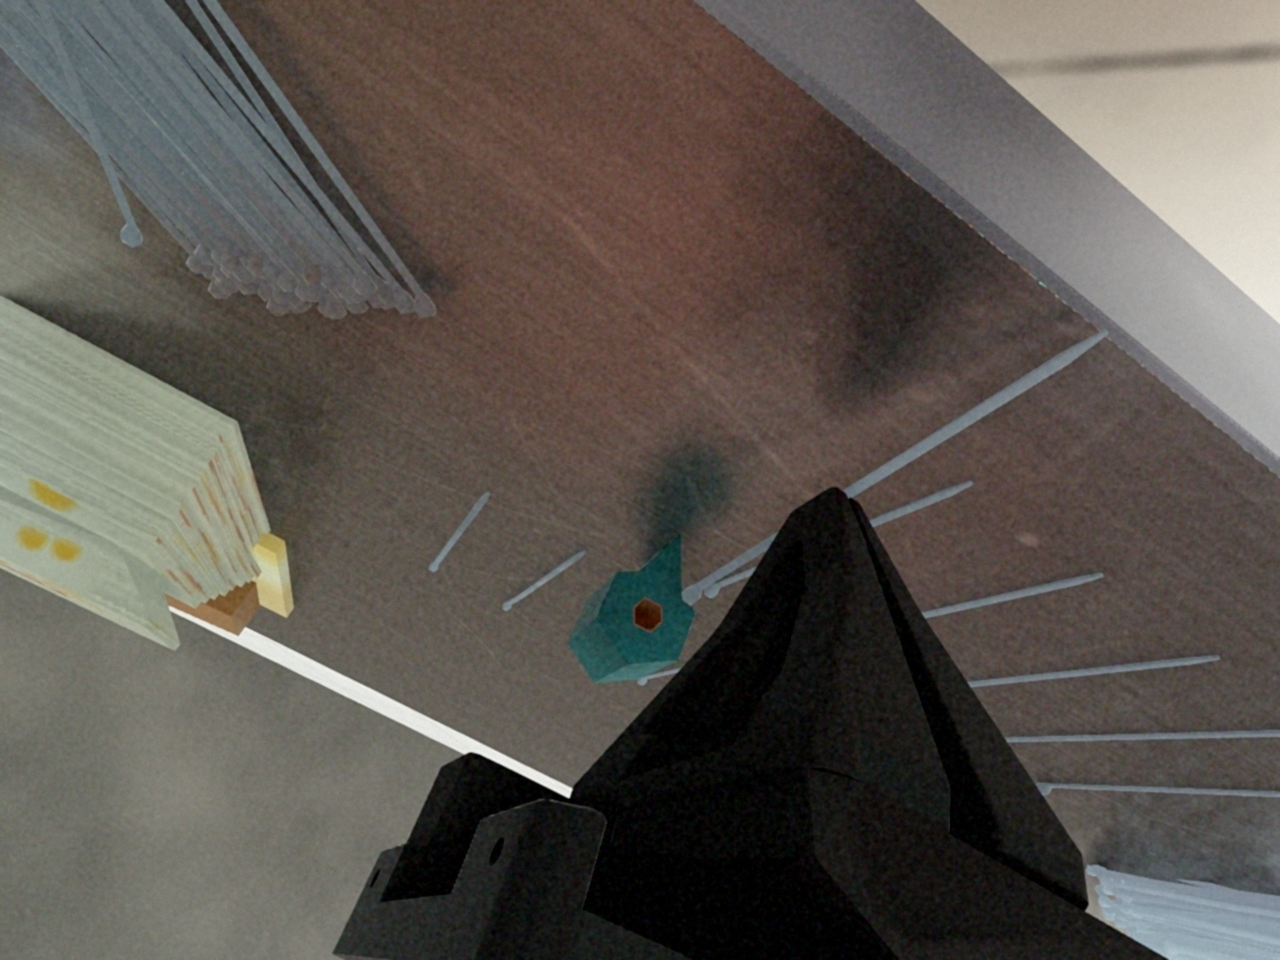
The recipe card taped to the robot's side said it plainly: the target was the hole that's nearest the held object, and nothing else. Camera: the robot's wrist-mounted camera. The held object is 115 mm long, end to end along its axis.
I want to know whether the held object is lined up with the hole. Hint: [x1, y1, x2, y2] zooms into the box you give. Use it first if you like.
[600, 510, 760, 670]
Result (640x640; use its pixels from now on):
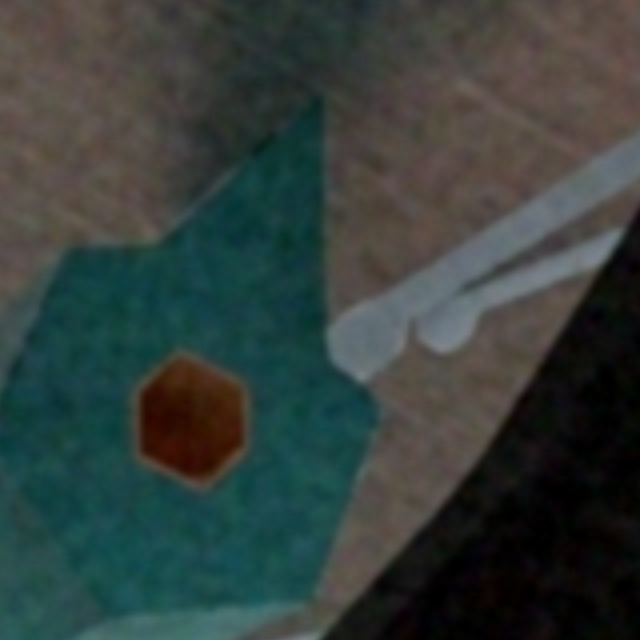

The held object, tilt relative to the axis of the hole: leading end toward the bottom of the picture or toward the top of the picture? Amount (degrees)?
8° down

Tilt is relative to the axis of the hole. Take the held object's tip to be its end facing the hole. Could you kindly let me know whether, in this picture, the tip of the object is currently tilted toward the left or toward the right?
The tip is tilted toward the left.

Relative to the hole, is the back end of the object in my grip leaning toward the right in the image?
Yes

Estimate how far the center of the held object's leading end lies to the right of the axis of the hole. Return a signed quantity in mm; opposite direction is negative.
2.6

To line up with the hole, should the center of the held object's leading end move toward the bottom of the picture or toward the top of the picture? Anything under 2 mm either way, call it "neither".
neither

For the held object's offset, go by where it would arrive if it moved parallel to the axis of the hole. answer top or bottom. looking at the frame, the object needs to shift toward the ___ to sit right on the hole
top
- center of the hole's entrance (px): (191, 419)
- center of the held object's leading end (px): (342, 354)
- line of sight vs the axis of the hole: 24°
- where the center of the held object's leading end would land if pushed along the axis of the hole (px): (224, 432)
